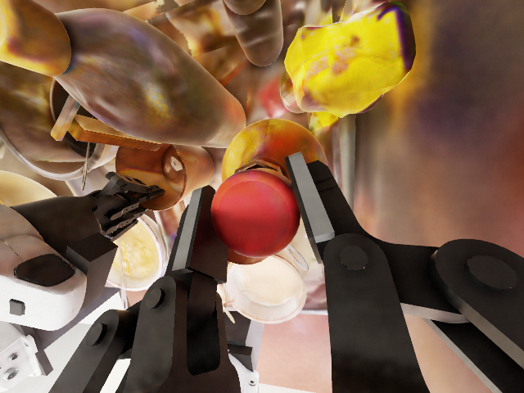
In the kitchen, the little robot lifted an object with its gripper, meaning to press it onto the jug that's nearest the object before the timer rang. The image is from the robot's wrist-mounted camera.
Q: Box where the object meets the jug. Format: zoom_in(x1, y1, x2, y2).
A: zoom_in(200, 150, 340, 290)
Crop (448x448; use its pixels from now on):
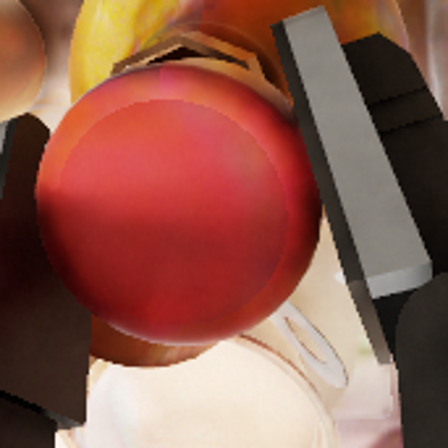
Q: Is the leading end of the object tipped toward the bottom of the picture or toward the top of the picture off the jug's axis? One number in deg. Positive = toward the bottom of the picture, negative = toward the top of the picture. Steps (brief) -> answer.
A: Leading end at x=199, y=173
20 mm back along its center line: x=173, y=211
If it were straight, that would be at x=169, y=219
The difference has a component of 7.6 px toward the top of the picture
At about 7.75 px/mm, that's 7.6 / 7.75 = 1.0 mm
Its tail end leans asin(1.0 / 20) = 3° that way, so its leading end points toward the bottom of the picture
Answer: 3
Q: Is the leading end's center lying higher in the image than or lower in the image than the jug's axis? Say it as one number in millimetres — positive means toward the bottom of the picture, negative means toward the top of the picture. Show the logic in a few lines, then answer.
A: Leading end at x=199, y=173, jug at x=181, y=129
Gap along the axis ≈ 4.2 mm
Pushed straight on, it lands at x=204, y=166
Its miss has a component of 35.7 px toward the bottom of the picture
Scale that way ≈ 5.93 px/mm
Offset = 35.7 / 5.93 = 6.0 mm
Answer: 6.0
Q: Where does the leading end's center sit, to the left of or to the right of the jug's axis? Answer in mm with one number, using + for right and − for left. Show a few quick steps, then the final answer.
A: Leading end at x=199, y=173, jug at x=181, y=129
Gap along the axis ≈ 4.2 mm
Pushed straight on, it lands at x=204, y=166
Its miss has a component of 22.5 px right
Scale that way ≈ 6.0 px/mm
Offset = 22.5 / 6.0 = 3.8 mm
Answer: 3.8
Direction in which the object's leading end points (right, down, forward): [0.16, -0.19, 0.97]
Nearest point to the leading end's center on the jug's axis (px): x=175, y=134
